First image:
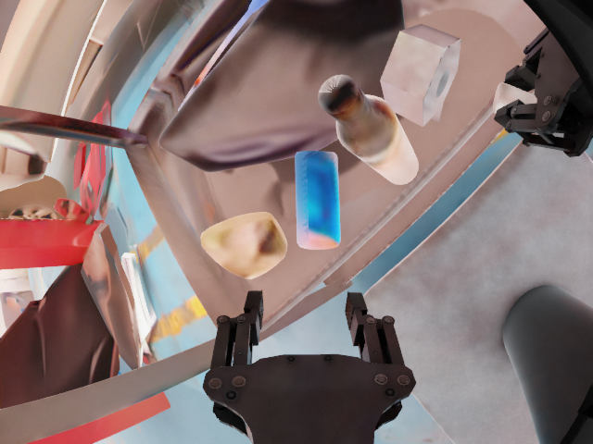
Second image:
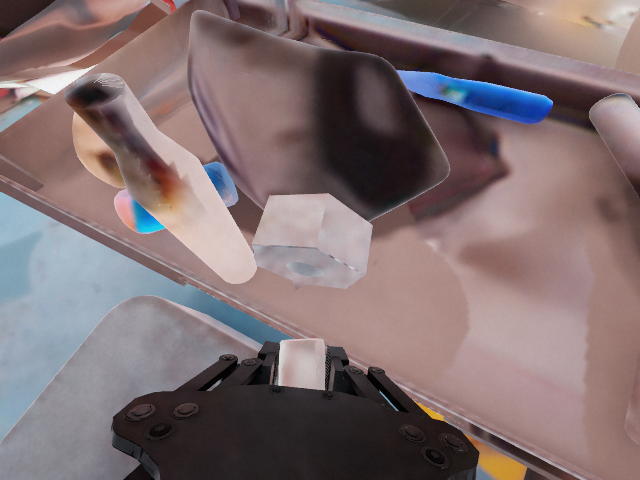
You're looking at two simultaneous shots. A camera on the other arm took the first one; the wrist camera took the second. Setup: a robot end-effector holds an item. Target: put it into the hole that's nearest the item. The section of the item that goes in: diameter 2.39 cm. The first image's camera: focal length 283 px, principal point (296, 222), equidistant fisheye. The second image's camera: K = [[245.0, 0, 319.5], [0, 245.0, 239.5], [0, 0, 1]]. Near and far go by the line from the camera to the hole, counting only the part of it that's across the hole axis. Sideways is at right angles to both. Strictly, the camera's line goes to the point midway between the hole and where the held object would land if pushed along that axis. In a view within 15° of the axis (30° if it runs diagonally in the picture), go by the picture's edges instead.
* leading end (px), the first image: (496, 97)
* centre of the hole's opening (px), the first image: (443, 83)
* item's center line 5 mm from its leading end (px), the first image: (503, 99)
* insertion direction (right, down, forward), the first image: [-0.73, -0.56, 0.40]
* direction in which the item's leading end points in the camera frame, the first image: [-0.87, -0.34, 0.36]
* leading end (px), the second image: (301, 339)
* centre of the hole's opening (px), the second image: (305, 269)
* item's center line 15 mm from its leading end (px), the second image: (301, 370)
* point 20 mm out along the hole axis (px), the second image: (297, 301)
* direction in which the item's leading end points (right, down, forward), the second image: [-0.03, -0.94, 0.33]
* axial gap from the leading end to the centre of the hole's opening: 0.0403 m
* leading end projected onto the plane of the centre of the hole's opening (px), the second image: (317, 269)
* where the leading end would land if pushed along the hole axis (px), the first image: (447, 71)
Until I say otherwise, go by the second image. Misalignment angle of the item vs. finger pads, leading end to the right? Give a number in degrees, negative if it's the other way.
-7
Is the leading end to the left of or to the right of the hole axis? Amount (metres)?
right, 0.0074 m
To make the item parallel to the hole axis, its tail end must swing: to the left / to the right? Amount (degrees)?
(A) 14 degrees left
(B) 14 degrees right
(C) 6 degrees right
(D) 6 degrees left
A
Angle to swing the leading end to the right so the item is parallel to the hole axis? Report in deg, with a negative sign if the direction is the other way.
14
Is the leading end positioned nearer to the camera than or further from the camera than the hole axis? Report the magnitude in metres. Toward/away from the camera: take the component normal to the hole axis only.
nearer, 0.0062 m
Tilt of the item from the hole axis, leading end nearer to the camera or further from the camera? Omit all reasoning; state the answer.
nearer
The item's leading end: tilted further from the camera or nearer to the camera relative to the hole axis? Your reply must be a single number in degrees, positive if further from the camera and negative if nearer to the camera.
-5
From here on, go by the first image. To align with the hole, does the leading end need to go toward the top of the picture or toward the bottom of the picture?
down
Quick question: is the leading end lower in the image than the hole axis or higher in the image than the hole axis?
higher
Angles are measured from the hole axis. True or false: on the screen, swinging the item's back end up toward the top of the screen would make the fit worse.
True
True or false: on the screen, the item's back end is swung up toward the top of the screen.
True
